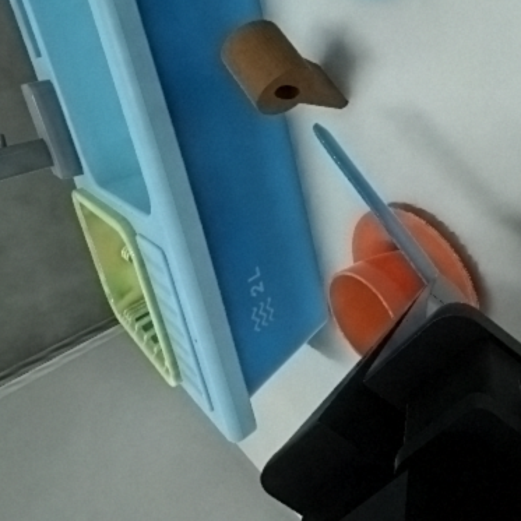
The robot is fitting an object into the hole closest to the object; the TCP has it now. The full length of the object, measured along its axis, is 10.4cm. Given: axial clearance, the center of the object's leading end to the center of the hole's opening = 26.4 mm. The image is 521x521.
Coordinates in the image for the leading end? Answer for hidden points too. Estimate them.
(316, 124)
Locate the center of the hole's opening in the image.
(287, 92)
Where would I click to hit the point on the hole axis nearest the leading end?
(317, 132)
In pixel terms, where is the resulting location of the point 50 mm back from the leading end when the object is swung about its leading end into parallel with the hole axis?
(382, 212)
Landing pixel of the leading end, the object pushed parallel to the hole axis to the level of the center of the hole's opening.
(284, 83)
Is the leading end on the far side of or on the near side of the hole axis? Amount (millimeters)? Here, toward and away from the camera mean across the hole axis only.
Near side, 8.2 mm
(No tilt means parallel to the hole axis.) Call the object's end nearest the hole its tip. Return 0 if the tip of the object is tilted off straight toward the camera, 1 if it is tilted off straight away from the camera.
1
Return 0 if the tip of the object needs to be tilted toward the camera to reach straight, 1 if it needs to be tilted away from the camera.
0
